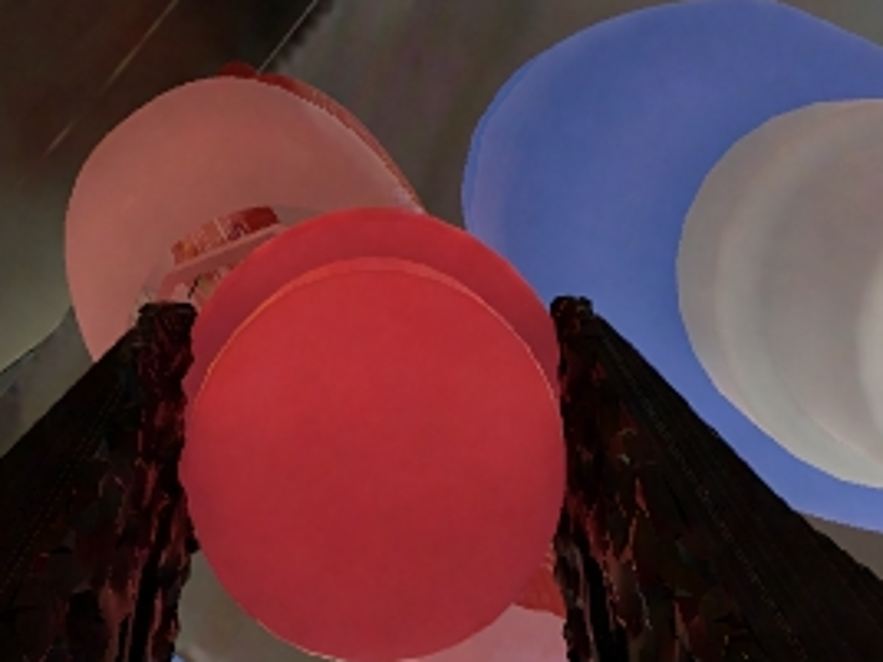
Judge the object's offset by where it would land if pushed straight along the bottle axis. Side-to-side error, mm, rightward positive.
10 mm

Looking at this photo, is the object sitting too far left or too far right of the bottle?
It's sitting too far right.

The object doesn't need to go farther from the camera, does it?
Yes, it does.

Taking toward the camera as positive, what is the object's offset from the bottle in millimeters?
2 mm

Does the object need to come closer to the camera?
No.

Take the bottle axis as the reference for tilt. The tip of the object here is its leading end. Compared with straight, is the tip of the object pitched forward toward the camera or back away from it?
The tip is pitched back away from the camera.
